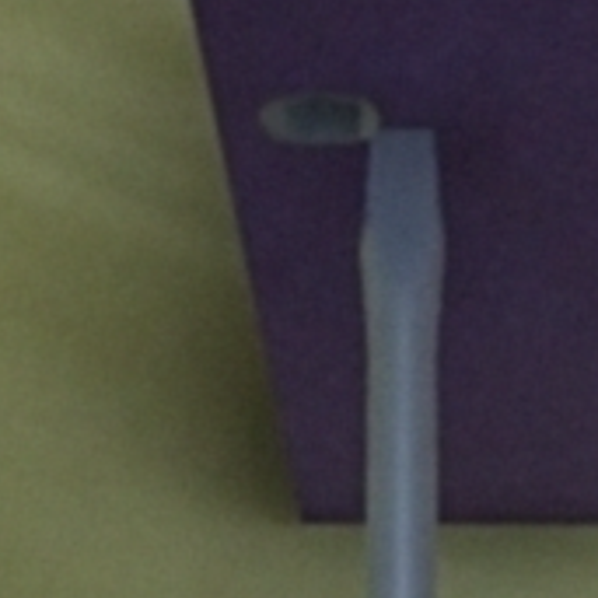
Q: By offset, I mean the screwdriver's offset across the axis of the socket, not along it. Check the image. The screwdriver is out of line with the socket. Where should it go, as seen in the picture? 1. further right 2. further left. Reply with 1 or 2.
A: 2

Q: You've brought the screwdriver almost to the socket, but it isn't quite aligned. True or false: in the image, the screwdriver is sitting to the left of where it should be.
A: False

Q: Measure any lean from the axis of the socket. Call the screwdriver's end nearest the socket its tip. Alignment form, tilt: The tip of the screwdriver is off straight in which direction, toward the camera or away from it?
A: The tip is off straight by 6° away from the camera.

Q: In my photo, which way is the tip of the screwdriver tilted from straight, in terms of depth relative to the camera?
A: Away from the camera

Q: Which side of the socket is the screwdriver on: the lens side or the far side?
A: the lens side

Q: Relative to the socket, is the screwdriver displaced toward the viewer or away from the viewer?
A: Toward the viewer

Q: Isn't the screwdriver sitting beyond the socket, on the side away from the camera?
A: No
